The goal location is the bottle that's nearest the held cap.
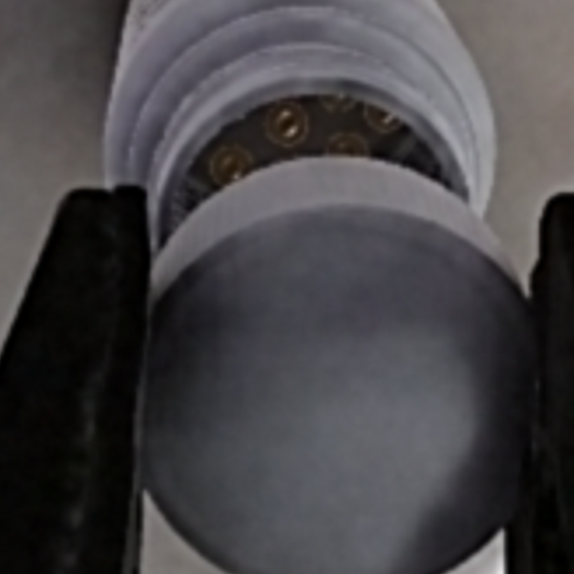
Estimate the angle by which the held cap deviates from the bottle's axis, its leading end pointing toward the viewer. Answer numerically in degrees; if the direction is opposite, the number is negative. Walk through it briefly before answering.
If it were straight, the held cap would be seen about 25° from end-on
It's seen about 21° from end-on
Its tail end leans 25 - 21 = 4° toward the viewer, so its leading end points away from the viewer
Answer: -4
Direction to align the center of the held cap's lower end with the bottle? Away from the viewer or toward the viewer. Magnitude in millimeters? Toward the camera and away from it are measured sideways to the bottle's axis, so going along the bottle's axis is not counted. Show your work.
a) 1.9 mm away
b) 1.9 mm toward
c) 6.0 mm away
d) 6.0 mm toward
Leading end at (332, 346), bottle at (314, 234)
Gap along the axis ≈ 7.6 mm
Pushed straight on, it lands at (324, 305)
Its miss has a component of 71.9 px away from the viewer
Scale that way ≈ 12.03 px/mm
Offset = 71.9 / 12.03 = 6.0 mm
Answer: d
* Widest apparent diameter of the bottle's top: 320 px
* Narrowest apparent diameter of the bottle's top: 296 px
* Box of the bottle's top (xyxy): [154, 79, 470, 376]
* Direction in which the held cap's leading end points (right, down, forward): [-0.02, -0.33, 0.94]
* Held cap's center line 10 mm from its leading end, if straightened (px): (343, 409)
